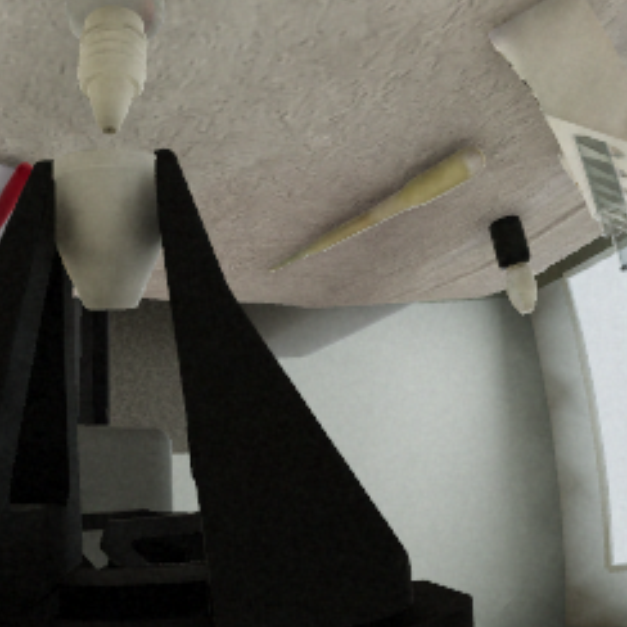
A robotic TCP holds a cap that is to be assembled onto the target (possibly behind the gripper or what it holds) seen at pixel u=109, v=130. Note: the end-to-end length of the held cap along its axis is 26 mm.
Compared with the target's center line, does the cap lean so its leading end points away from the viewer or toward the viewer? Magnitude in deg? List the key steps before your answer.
If it were straight, the cap would be seen about 60° from end-on
It's seen about 75° from end-on
Its tail end leans 75 - 60 = 15° away from the viewer, so its leading end points toward the viewer
Answer: toward, 15°
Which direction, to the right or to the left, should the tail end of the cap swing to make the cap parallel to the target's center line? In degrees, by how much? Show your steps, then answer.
Leading end at [107, 163]
20 mm back along its center line: [110, 275]
If it were straight, that would be at [106, 269]
The difference has a component of 3.6 px to the right
At about 6.0 px/mm, that's 3.6 / 6.0 = 0.6 mm
Its tail end leans asin(0.6 / 20) = 2° that way, so its leading end points to the left
Answer: left, 2°
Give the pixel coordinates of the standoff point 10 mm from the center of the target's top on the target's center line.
[109, 178]
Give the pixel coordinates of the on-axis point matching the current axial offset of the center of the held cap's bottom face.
[109, 163]
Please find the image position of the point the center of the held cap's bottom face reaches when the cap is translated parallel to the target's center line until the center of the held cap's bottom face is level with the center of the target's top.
[107, 130]
